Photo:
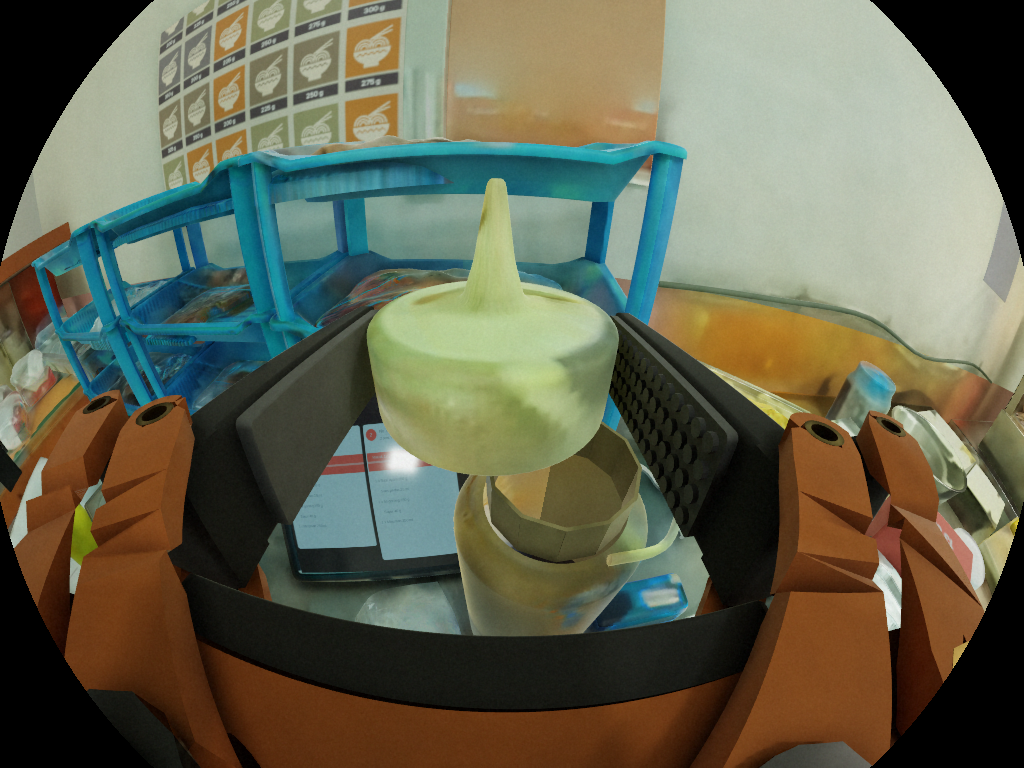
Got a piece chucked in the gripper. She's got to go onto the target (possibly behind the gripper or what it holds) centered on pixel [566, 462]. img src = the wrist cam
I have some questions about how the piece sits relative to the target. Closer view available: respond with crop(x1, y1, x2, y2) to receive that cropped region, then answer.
crop(200, 40, 770, 610)
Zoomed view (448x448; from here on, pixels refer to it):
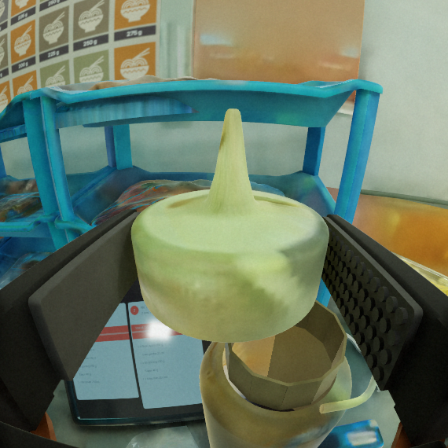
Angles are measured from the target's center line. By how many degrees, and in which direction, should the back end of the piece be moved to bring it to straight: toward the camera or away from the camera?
5°, toward the camera
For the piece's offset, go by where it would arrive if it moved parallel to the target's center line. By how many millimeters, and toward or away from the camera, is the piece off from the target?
7.4 mm toward the camera.
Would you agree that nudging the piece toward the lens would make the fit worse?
Yes
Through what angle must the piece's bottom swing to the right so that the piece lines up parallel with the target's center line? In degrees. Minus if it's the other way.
-1
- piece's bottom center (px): (229, 279)
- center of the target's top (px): (287, 332)
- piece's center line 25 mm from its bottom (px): (230, 216)
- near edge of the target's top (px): (285, 385)
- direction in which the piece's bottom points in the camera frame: [-0.04, 0.85, 0.53]
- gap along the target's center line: 32.9 mm
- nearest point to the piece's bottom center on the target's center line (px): (300, 276)
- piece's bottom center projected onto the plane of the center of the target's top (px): (228, 337)
